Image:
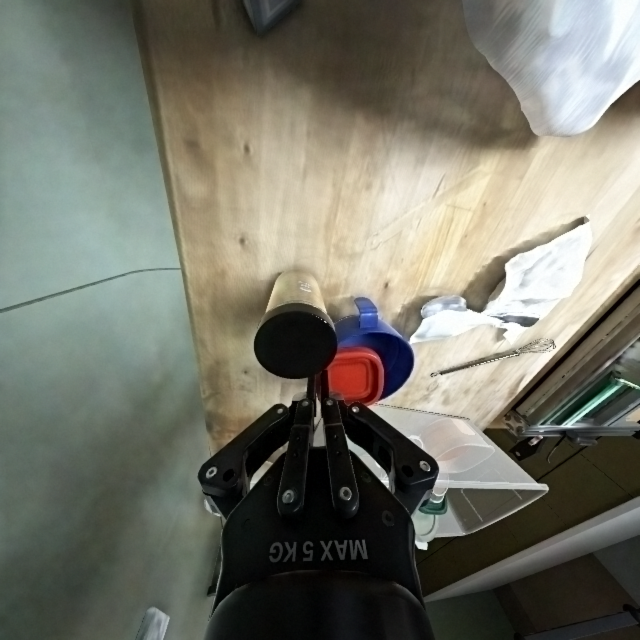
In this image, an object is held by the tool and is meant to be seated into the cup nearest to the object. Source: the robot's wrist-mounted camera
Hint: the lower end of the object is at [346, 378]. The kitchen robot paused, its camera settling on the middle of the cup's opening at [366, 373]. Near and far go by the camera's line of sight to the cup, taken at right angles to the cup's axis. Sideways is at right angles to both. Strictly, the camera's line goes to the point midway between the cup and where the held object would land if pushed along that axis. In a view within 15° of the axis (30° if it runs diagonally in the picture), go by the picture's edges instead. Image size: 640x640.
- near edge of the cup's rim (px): [353, 336]
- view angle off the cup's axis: 49 deg
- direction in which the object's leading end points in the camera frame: [-0.02, -0.34, 0.94]
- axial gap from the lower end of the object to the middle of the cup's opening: 8 mm
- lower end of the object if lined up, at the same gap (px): [368, 378]
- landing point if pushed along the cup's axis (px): [344, 372]

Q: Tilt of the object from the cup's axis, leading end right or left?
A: right

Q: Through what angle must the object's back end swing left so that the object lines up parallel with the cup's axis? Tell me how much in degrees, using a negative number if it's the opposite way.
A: -2

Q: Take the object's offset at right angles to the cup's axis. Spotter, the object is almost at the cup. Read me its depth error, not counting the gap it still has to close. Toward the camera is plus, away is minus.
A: +12 mm

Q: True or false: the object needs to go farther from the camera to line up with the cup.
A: True

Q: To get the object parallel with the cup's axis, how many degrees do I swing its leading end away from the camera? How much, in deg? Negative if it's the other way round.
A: -10

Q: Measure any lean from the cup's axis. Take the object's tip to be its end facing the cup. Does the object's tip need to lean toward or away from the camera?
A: It needs to lean toward the camera.

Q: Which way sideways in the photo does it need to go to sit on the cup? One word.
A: right

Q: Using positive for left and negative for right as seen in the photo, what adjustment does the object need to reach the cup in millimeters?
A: -21 mm
